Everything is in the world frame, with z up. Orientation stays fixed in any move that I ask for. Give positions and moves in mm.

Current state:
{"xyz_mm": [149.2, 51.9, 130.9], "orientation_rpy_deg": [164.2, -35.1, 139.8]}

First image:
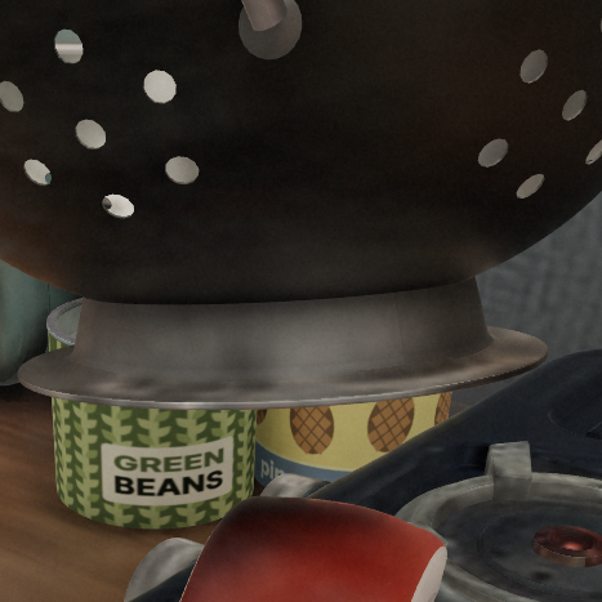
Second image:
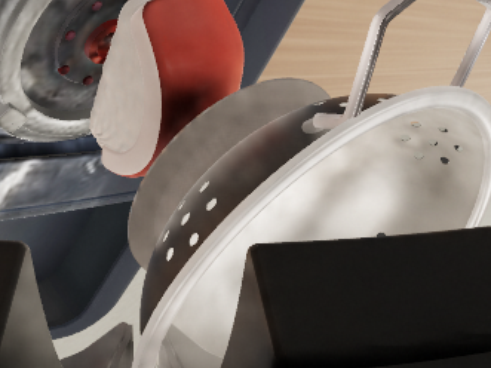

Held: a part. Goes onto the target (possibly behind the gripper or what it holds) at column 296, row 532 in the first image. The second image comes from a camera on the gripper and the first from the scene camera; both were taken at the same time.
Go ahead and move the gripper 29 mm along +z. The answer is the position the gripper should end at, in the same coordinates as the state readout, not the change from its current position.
[149.2, 51.9, 159.9]
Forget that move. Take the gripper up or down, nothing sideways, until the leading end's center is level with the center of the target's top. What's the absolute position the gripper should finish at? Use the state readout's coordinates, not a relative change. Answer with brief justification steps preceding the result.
Now at [149.2, 51.9, 130.9]
Move by [0.0, 0.0, -20.8]
x: 149.2 + 0.0 = 149.2
y: 51.9 + 0.0 = 51.9
z: 130.9 - 20.8 = 110.1
So: [149.2, 51.9, 110.1]
